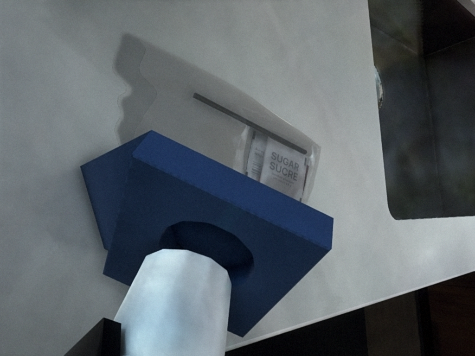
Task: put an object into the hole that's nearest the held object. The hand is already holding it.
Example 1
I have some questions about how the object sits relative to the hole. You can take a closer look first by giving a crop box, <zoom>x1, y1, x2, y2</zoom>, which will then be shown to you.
<zoom>80, 116, 320, 356</zoom>
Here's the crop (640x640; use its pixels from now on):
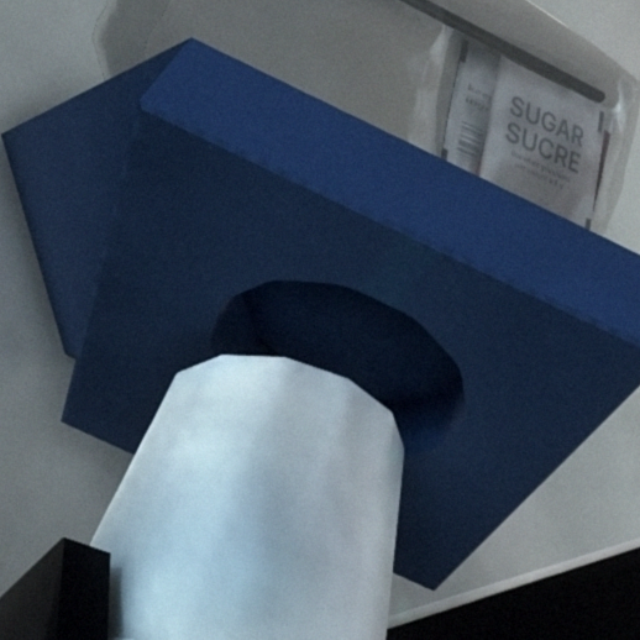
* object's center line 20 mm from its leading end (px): (250, 547)
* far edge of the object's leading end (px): (265, 471)
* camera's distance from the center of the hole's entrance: 14.7 cm

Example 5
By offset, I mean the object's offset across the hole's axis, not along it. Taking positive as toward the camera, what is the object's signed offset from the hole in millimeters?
-11 mm

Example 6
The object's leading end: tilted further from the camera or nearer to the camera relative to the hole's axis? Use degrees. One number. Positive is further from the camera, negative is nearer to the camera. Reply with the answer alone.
-4

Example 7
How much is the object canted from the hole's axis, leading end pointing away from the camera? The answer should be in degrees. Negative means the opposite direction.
-4
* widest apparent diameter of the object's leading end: 241 px
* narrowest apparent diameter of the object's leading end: 118 px
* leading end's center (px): (285, 420)
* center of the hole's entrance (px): (335, 376)
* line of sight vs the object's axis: 62 degrees
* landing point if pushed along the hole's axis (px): (292, 404)

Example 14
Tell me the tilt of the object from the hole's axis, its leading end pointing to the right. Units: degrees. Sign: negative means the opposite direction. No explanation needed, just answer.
-7
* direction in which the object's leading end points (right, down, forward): [0.15, -0.70, 0.70]
